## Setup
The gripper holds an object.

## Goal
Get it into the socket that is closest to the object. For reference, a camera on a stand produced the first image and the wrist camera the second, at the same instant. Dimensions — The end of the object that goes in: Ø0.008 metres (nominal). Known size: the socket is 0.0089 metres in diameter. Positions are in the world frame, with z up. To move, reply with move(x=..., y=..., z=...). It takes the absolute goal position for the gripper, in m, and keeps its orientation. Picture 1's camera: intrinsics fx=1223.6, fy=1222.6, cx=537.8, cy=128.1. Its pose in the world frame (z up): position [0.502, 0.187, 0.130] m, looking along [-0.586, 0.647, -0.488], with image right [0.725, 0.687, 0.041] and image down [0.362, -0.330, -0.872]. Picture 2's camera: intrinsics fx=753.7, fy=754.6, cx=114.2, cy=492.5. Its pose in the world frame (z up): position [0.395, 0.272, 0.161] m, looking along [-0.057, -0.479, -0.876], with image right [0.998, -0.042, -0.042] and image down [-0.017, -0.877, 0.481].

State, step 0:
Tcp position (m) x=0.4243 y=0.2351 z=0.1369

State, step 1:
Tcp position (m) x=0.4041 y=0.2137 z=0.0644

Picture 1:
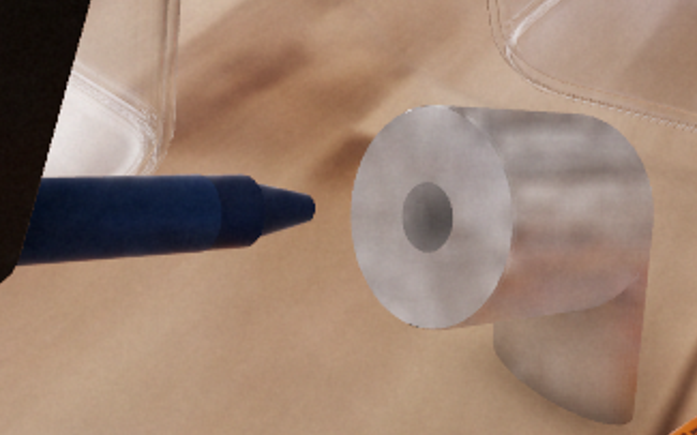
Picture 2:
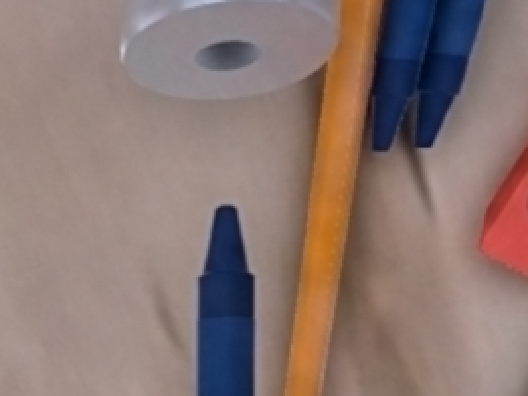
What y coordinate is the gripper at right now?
0.2137
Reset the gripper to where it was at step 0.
move(x=0.4243, y=0.2351, z=0.1369)
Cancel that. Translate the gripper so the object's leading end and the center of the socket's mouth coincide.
move(x=0.4046, y=0.2314, z=0.0554)
